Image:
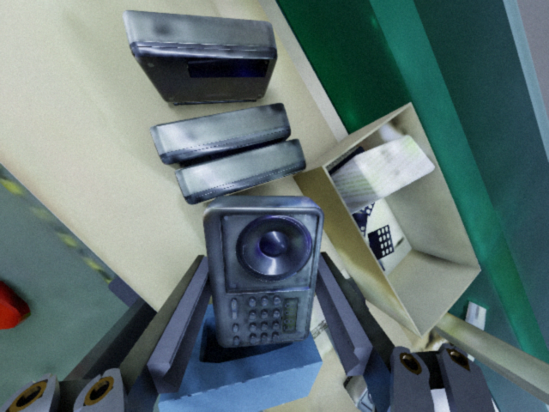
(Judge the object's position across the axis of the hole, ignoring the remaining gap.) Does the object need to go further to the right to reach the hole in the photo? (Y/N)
N
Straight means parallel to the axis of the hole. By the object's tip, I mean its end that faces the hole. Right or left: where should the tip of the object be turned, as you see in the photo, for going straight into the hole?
left
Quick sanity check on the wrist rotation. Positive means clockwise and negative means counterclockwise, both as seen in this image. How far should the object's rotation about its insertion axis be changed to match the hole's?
-9°
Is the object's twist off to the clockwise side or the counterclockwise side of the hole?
clockwise
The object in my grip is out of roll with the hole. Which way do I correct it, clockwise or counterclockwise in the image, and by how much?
Counterclockwise, by 9°.
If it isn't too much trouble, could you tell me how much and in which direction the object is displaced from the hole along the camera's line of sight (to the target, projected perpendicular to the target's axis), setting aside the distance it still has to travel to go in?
2 mm away from the camera
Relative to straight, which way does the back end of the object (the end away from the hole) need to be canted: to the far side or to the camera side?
Camera side
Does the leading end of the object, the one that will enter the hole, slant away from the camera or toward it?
toward
